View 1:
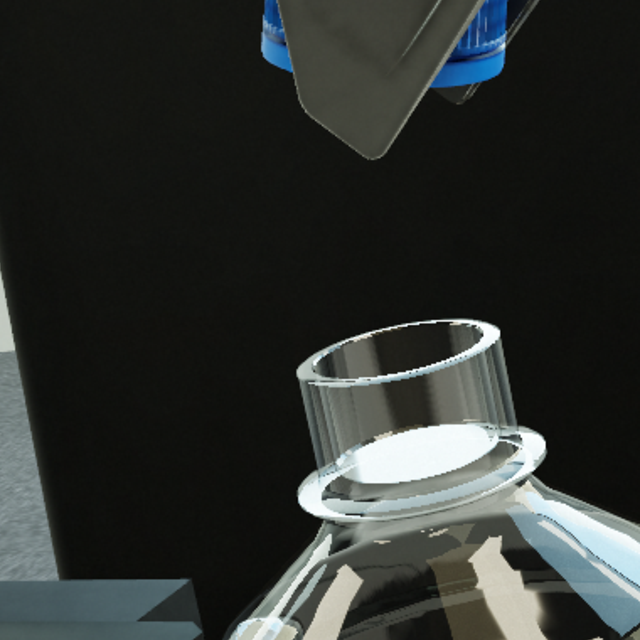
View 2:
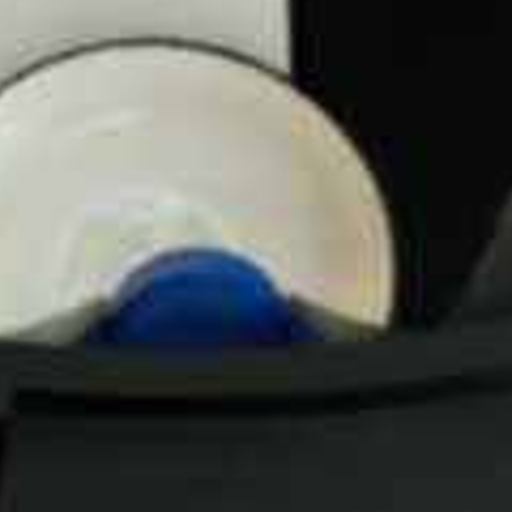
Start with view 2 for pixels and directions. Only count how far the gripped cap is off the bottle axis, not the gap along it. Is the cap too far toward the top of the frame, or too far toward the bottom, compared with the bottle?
Too far toward the top

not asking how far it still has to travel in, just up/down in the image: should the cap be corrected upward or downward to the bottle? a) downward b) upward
a

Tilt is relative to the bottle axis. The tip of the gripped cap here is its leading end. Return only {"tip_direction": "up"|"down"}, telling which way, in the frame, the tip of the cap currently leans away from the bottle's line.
{"tip_direction": "up"}

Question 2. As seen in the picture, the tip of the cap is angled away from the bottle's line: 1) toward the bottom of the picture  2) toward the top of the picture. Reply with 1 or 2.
2

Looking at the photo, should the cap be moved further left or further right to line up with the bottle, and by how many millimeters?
Further left, 17.1 mm

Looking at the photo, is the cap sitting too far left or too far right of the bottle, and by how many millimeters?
Too far right, 17.1 mm

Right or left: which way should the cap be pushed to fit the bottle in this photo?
It should be pushed to the left.
